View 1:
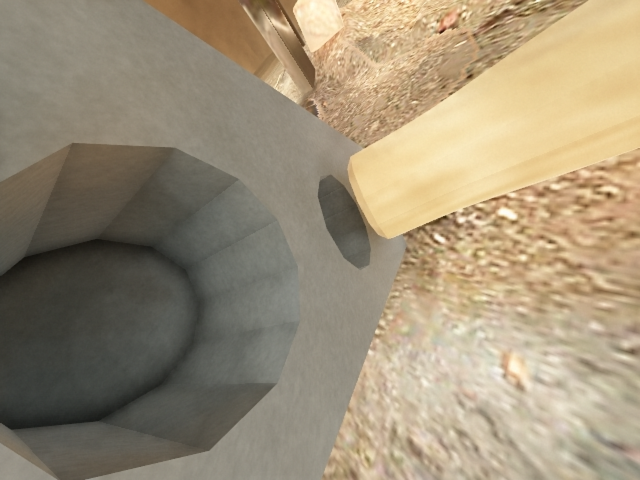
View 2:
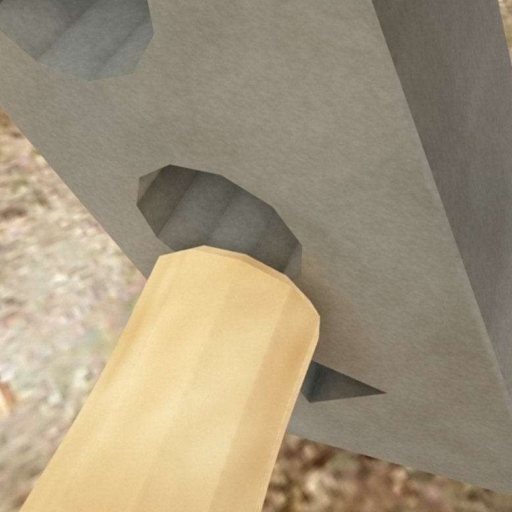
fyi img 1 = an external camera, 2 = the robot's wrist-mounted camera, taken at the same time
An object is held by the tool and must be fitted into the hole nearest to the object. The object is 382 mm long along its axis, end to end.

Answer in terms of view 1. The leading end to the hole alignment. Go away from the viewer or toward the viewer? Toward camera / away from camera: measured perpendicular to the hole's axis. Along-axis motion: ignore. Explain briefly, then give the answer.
View 1: leading end at (366, 201), hole at (347, 220)
View 2: leading end at (241, 289), hole at (216, 232)
Let g be the gap along the axis, d the offset away from view 1's camera, and s the offset downward in view 1
s ≈ -3.6 mm
In view 1 it looks 8.8 mm out along the axis: 0.94 g + 0.34 d + 0.01 s = 8.8
In view 2 it looks 9.2 mm across the axis (right is positive): 0.75 d - 0.66 s = 9.2
Solving: g = 6.1 mm, d = 9.1 mm
So: Toward
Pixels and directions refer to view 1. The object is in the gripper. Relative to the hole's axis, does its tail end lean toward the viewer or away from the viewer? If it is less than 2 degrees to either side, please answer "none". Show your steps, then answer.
Leading end at (366, 201)
50 mm back along its center line: (538, 115)
If it were straight, that would be at (547, 116)
The difference has a component of 7.8 px away from the viewer
At about 2.18 px/mm, that's 7.8 / 2.18 = 3.6 mm
Its tail end leans asin(3.6 / 50) = 4° that way, so its leading end points toward the viewer
So: Away
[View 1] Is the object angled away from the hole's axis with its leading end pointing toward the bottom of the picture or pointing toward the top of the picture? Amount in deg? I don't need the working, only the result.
Down, 2 degrees
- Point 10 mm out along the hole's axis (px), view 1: (375, 208)
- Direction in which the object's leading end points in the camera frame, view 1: [-0.82, 0.38, 0.42]
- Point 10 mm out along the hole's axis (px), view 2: (192, 274)
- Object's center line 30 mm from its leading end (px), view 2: (173, 449)
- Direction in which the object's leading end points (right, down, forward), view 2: [0.36, -0.77, 0.53]
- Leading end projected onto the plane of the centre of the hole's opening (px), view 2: (254, 263)
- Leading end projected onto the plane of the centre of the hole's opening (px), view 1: (351, 208)
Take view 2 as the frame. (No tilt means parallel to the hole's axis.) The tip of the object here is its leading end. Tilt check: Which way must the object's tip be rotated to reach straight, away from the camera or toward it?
The tip must be rotated 2° away from the camera.
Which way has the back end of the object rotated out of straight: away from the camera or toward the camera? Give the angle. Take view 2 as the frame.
Away from the camera, 2°
